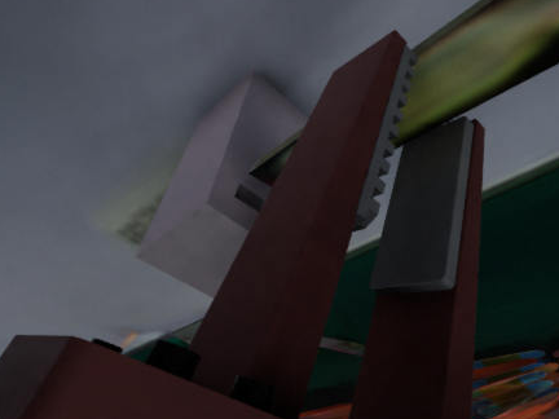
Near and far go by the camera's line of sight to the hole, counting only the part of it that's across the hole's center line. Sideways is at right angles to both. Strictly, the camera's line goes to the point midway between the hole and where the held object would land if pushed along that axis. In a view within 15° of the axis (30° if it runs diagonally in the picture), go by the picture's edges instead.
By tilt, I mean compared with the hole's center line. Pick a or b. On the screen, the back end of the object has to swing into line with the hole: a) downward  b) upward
b

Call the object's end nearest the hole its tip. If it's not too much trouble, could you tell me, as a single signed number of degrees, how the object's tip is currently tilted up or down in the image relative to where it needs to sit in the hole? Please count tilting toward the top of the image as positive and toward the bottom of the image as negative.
+2°

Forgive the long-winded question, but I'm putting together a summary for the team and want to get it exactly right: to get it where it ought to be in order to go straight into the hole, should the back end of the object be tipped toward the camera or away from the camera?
Away

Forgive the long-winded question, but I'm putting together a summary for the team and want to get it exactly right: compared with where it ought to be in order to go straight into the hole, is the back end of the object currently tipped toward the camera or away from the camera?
Toward

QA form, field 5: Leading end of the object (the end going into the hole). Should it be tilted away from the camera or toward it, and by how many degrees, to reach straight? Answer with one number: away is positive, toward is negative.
-10°

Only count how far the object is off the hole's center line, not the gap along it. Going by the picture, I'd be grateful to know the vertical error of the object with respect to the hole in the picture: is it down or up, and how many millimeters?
Up, 3.6 mm

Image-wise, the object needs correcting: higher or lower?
Lower
